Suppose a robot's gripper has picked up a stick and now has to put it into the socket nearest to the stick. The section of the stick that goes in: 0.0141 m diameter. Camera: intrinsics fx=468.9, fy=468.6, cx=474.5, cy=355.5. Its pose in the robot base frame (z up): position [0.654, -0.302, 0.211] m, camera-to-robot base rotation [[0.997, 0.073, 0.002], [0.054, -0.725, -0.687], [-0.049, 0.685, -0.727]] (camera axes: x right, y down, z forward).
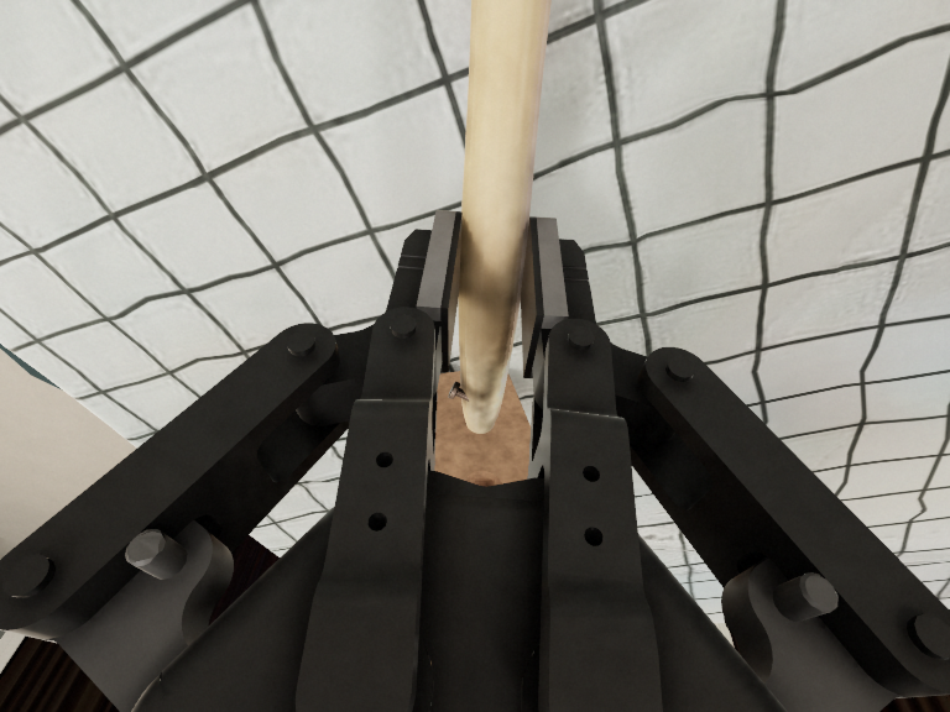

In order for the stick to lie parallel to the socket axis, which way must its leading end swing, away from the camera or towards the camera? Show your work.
Leading end at (480, 423)
50 mm back along its center line: (488, 307)
If it were straight, that would be at (490, 314)
The difference has a component of 7.0 px away from the camera
At about 2.11 px/mm, that's 7.0 / 2.11 = 3.3 mm
Its rear end leans asin(3.3 / 50) = 4° that way, so its leading end points towards the camera
Answer: Away

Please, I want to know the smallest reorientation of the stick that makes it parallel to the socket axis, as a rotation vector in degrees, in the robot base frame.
[4, 0, -1]

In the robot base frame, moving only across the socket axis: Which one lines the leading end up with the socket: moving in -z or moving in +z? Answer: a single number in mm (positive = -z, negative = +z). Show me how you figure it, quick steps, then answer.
Move right ≈ 3.3 mm, along [1.00, 0.00, 0.05]
Move away from the camera ≈ -8.4 mm, along [0.05, 0.00, -1.00]
z: 3.3 × 0.05 + -8.4 × -1.0 = 8.6 mm
Answer: -8.6

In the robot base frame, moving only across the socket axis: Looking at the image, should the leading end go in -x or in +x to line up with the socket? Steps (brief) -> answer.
Move right ≈ 3.3 mm, along [1.00, 0.00, 0.05]
Move away from the camera ≈ -8.4 mm, along [0.05, 0.00, -1.00]
x: 3.3 × 1.0 + -8.4 × 0.05 = 2.9 mm
Answer: +x

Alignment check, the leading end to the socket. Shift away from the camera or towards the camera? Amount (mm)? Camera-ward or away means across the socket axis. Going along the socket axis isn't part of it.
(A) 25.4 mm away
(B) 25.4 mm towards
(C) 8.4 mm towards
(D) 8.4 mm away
C

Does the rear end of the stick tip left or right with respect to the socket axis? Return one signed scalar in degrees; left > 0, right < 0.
1

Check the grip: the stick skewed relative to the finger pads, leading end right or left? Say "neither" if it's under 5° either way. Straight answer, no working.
neither
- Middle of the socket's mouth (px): (481, 489)
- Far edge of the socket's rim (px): (483, 470)
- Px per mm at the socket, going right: 2.5
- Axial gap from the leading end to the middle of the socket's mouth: 30.3 mm
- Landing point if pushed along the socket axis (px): (475, 469)
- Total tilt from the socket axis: 4°
